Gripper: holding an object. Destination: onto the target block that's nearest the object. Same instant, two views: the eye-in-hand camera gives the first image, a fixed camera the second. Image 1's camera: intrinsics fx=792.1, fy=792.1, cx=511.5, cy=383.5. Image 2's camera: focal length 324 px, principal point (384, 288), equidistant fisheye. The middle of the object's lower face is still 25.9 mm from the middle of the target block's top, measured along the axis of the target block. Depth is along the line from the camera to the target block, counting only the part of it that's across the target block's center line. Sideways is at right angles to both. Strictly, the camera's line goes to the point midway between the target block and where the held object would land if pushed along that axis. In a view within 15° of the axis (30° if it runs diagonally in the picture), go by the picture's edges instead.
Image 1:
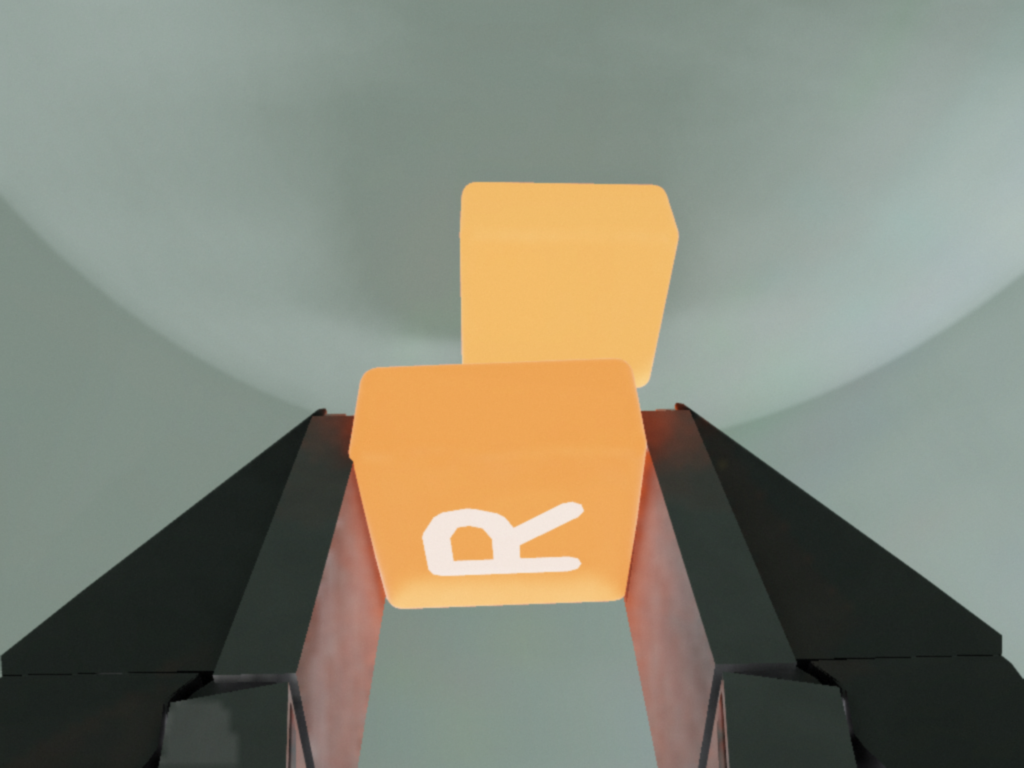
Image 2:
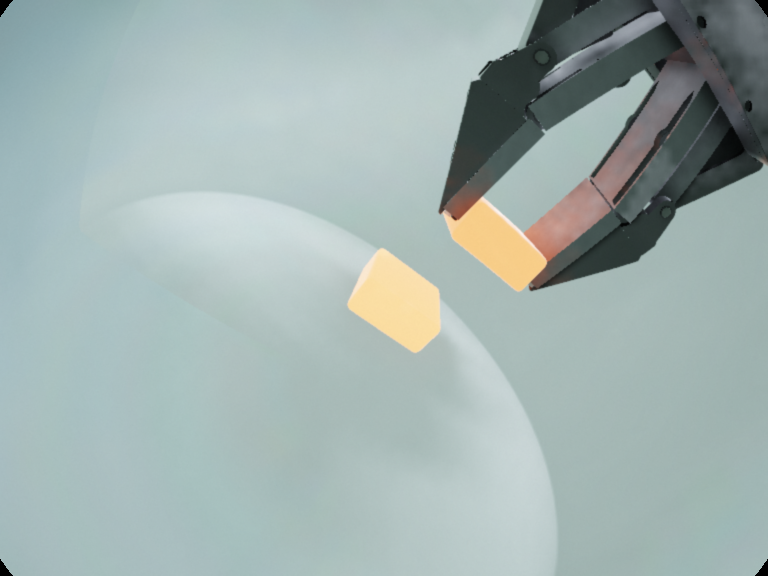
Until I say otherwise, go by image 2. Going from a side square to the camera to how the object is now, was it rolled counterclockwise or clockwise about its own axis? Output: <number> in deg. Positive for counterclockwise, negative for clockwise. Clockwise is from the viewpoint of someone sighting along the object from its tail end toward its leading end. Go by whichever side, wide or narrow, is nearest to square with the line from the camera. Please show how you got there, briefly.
Across its leading end, its midline runs from (444, 222) to (507, 274)
Square to the camera, that would run from (445, 219) to (509, 280)
So it's rolled about 23° counterclockwise
=> 23
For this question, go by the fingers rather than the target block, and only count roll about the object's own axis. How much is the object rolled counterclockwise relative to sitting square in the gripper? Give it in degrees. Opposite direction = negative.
2
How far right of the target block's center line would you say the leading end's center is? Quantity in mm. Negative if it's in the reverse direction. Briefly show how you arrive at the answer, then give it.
Leading end at (477, 249), target block at (409, 284)
Gap along the axis ≈ 25.9 mm
Pushed straight on, it lands at (430, 299)
Its miss has a component of 25.3 px right
Scale that way ≈ 2.71 px/mm
Offset = 25.3 / 2.71 = 9.3 mm
=> 9.3
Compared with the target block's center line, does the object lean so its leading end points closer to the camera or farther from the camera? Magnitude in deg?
1 deg closer
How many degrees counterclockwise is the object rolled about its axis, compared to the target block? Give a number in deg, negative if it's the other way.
4
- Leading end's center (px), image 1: (501, 445)
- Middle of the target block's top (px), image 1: (563, 318)
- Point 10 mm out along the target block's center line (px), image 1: (568, 363)
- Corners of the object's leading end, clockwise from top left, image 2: (440, 210), (497, 257), (519, 295), (449, 238)
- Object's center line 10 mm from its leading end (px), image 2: (497, 228)
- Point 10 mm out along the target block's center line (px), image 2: (427, 265)
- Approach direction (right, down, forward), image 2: [-0.58, 0.68, 0.44]
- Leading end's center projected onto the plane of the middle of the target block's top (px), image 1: (499, 317)
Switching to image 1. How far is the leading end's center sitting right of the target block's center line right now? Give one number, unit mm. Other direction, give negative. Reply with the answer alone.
-9.7
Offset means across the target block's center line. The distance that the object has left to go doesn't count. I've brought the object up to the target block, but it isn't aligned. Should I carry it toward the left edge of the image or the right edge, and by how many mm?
The right edge, 9.7 mm
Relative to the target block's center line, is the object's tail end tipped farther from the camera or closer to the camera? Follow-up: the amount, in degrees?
1 deg farther
